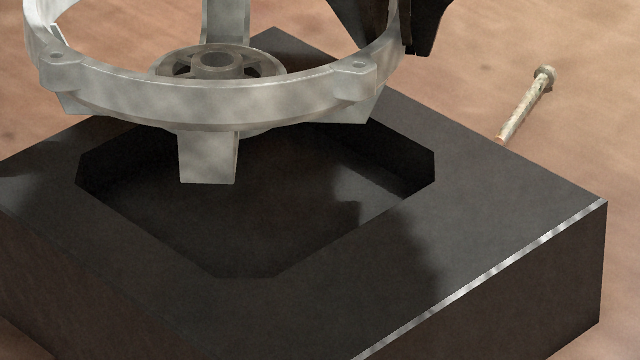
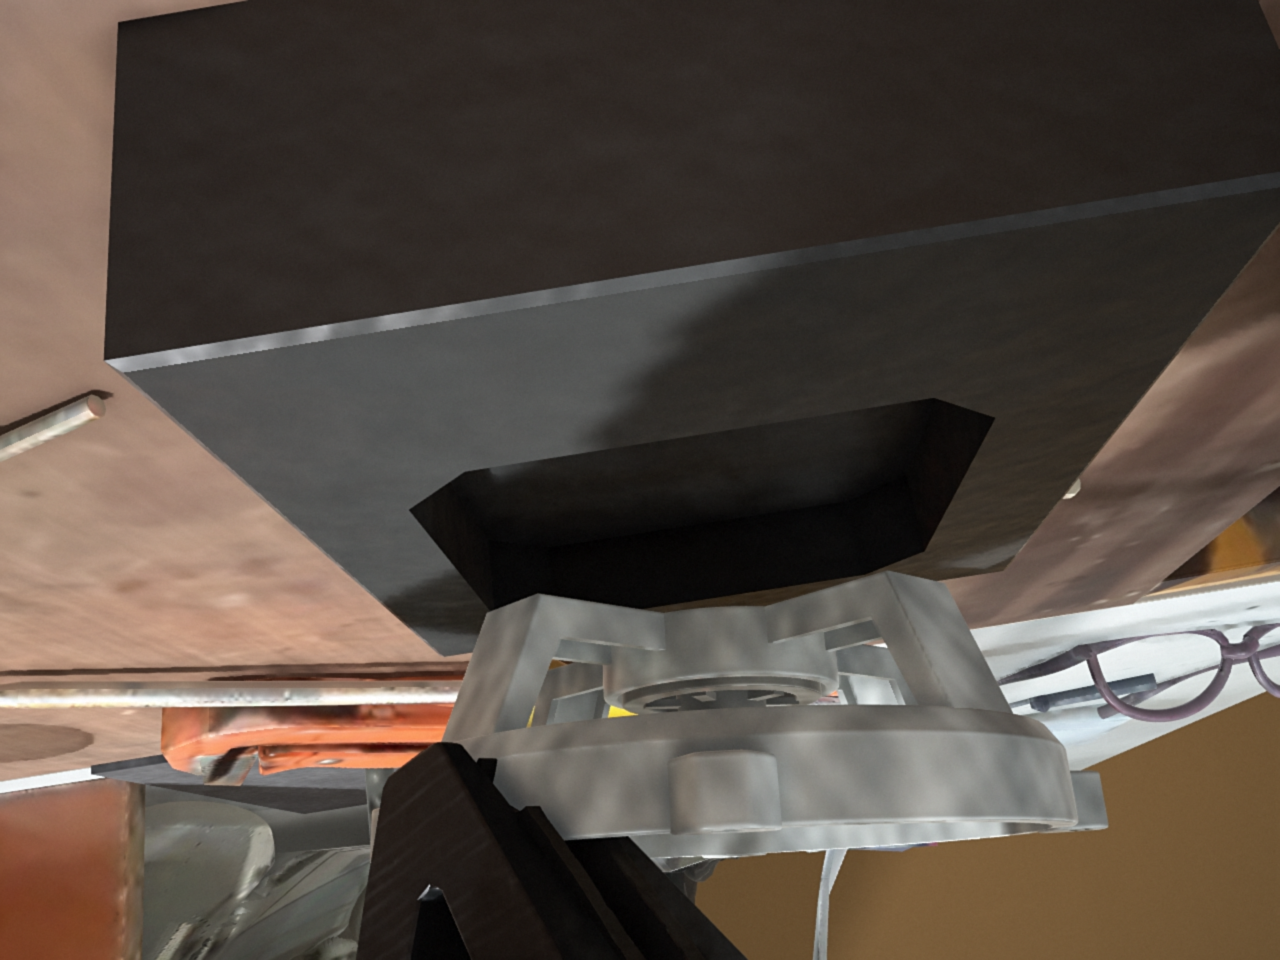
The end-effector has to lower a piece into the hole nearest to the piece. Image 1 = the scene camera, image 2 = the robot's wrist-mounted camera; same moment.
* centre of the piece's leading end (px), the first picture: (217, 107)
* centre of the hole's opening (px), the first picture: (255, 167)
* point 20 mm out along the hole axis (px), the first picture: (251, 96)
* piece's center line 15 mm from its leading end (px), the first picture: (217, 50)
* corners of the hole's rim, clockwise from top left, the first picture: (52, 169), (266, 60), (460, 166), (242, 295)
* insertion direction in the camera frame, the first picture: [0.03, 0.82, 0.57]
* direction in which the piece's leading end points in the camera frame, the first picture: [-0.03, 0.86, 0.51]
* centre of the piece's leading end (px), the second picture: (716, 633)
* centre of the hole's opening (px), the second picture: (705, 533)
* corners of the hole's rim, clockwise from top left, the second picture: (387, 483), (1012, 385), (916, 566), (505, 630)
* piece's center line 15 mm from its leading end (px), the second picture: (724, 739)
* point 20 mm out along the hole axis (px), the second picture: (729, 678)
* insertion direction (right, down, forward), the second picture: [-0.14, -0.92, 0.36]
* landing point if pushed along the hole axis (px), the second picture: (705, 562)
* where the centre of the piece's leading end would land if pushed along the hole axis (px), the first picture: (219, 145)

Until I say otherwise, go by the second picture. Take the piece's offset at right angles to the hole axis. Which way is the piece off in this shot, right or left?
It's off to the left.

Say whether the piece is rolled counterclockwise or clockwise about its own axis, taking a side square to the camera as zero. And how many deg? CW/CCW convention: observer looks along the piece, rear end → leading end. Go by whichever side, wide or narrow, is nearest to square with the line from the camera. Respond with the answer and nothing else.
1 deg counterclockwise

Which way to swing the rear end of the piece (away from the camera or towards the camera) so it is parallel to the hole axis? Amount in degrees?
1 deg towards

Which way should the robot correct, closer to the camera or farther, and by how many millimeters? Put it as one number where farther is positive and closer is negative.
-13.2 mm

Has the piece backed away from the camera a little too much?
Yes

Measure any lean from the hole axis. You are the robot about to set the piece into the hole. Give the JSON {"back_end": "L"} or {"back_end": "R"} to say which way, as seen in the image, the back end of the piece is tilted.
{"back_end": "L"}

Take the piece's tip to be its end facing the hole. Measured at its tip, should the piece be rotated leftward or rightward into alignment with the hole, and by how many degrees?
Leftward, 5°

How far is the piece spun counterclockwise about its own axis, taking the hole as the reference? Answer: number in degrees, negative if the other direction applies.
1
